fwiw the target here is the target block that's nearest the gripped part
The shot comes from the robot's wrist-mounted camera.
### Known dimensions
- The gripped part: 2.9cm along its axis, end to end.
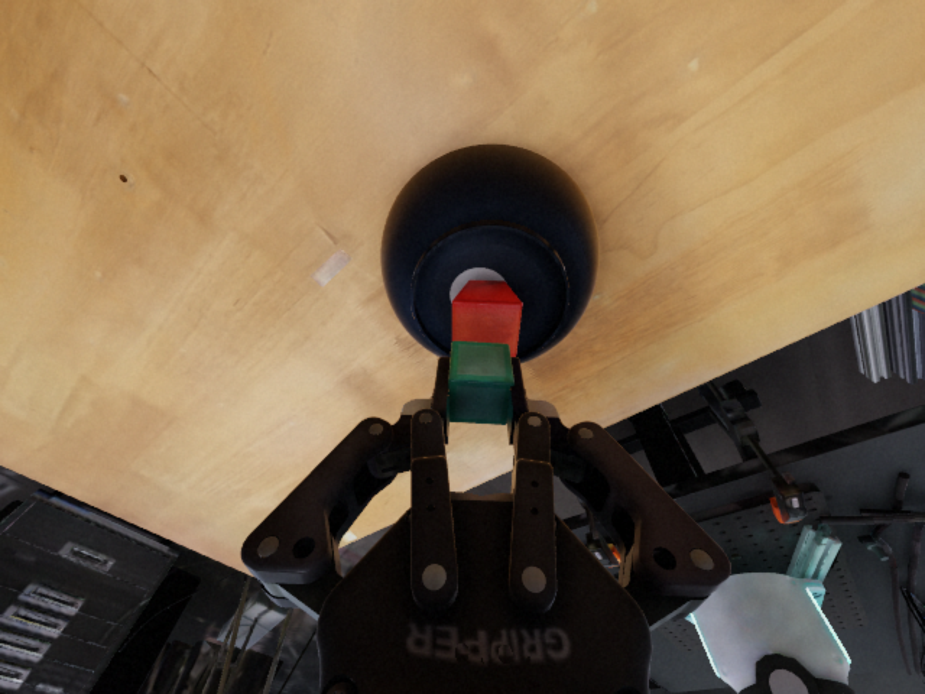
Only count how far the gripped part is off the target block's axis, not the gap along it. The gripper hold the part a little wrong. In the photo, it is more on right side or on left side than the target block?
Left side

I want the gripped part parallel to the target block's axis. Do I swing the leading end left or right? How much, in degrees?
right, 1°

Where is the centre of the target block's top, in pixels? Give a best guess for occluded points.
[485, 331]

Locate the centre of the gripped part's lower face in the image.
[478, 362]

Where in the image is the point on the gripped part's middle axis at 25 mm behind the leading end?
[479, 397]

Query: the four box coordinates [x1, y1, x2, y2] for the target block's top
[451, 301, 523, 358]

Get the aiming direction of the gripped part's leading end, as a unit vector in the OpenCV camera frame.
[0.02, -0.59, 0.81]

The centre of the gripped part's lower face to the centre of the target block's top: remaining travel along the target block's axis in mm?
34.1 mm

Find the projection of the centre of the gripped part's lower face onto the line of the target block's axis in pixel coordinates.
[485, 367]

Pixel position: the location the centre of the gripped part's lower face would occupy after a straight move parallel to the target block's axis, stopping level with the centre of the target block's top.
[479, 327]

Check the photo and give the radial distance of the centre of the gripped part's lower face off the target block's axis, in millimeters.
4.6 mm
